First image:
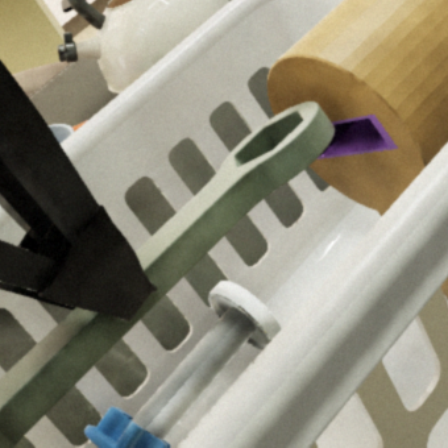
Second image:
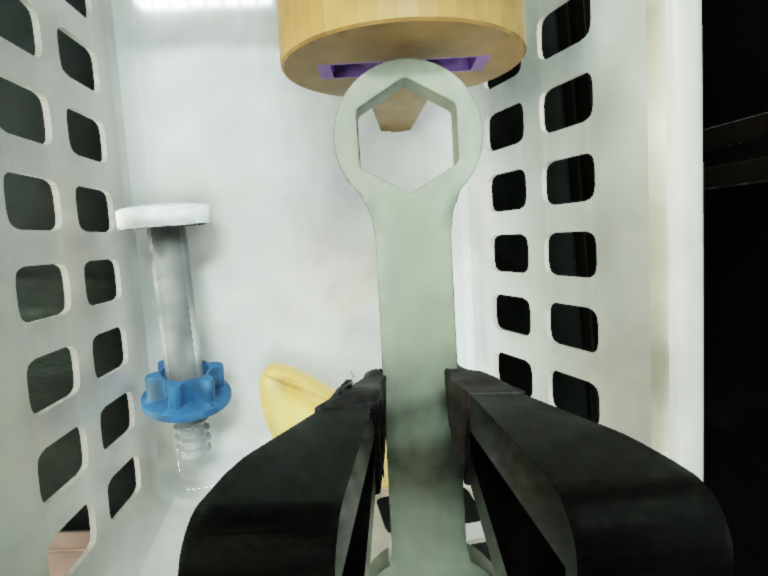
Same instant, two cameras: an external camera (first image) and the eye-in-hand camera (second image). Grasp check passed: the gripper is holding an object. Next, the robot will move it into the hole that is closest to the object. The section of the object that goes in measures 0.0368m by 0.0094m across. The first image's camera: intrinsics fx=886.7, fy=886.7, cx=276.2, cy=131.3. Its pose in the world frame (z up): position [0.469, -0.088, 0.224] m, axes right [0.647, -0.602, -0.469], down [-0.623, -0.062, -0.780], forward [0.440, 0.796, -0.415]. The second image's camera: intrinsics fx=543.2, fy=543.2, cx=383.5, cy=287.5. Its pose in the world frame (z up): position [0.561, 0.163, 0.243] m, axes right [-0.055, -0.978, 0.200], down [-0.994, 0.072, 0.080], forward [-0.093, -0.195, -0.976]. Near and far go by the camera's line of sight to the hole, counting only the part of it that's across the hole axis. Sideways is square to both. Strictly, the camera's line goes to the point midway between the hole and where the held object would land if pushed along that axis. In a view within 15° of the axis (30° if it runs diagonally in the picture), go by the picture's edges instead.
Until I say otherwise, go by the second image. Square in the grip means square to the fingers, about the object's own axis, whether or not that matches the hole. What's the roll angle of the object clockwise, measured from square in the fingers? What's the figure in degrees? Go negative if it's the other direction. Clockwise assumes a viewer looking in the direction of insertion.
0

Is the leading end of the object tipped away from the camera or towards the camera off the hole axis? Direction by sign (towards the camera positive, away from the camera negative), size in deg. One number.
0

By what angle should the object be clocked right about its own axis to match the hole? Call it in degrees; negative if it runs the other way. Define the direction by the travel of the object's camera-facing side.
-1

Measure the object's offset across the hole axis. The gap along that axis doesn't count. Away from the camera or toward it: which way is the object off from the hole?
toward

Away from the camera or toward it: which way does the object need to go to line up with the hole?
away

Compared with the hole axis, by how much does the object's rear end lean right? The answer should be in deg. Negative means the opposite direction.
0
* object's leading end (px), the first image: (314, 113)
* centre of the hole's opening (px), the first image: (343, 138)
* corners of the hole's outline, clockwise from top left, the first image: (302, 130), (368, 118), (389, 147), (320, 156)
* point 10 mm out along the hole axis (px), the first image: (324, 158)
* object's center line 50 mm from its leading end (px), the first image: (205, 218)
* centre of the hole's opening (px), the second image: (402, 67)
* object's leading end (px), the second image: (403, 63)
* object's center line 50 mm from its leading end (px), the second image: (412, 263)
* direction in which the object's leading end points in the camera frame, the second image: [-0.05, -1.00, -0.09]
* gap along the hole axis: 2.8 mm
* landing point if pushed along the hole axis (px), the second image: (403, 52)
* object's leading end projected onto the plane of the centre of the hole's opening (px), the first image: (320, 107)

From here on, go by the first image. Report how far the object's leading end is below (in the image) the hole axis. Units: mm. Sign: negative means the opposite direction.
-12.1

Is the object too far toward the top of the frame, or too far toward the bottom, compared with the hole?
Too far toward the top

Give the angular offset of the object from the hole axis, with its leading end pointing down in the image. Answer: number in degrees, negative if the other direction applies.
0

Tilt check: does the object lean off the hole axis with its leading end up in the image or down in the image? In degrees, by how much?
0°
